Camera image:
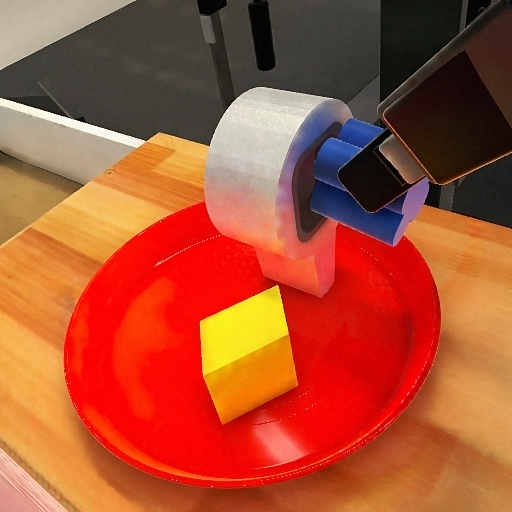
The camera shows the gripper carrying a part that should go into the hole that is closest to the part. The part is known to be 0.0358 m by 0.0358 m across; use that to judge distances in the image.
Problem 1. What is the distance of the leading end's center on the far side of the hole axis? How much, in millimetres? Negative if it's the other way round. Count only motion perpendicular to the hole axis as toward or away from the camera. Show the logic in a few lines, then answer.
Leading end at (332, 165), hole at (321, 183)
Gap along the axis ≈ 4.7 mm
Pushed straight in, it lands at (322, 162)
Its miss has a component of 3.6 px nearer to the camera
Scale that way ≈ 0.98 px/mm
Offset = 3.6 / 0.98 = 3.7 mm
=> -3.7
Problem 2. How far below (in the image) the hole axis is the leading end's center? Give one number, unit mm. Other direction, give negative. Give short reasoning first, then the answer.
Leading end at (332, 165), hole at (321, 183)
Gap along the axis ≈ 4.7 mm
Pushed straight in, it lands at (322, 162)
Its miss has a component of 20.1 px toward the top of the picture
Scale that way ≈ 2.29 px/mm
Offset = 20.1 / 2.29 = 8.8 mm
=> -8.8
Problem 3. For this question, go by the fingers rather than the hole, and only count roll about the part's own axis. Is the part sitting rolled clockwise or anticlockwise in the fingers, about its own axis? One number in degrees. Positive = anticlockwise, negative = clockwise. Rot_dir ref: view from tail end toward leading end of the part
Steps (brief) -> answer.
Across its leading end, its midline runs from (328, 196) to (337, 129)
Square in the fingers, that would run from (326, 198) to (339, 127)
So it's rolled about 6° anticlockwise
=> 6
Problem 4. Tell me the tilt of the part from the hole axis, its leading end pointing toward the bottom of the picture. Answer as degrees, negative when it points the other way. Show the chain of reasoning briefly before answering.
Leading end at (332, 165)
30 mm back along its center line: (396, 190)
If it were straight, that would be at (397, 180)
The difference has a component of 10.1 px toward the bottom of the picture
At about 2.49 px/mm, that's 10.1 / 2.49 = 4.1 mm
Its tail end leans asin(4.1 / 30) = 8° that way, so its leading end points toward the top of the picture
=> -8
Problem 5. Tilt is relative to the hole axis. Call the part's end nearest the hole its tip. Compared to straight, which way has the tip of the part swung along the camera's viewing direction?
Toward the camera
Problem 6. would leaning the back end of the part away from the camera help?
no
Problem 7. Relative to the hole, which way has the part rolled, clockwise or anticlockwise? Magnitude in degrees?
1 degree clockwise
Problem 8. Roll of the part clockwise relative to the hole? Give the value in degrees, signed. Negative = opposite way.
1
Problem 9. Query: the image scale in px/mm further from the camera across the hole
1.0
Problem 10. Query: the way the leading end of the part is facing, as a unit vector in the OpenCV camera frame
[-0.82, -0.42, 0.39]
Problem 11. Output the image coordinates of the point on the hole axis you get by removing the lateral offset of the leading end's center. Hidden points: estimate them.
(330, 185)
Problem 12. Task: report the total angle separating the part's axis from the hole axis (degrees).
9
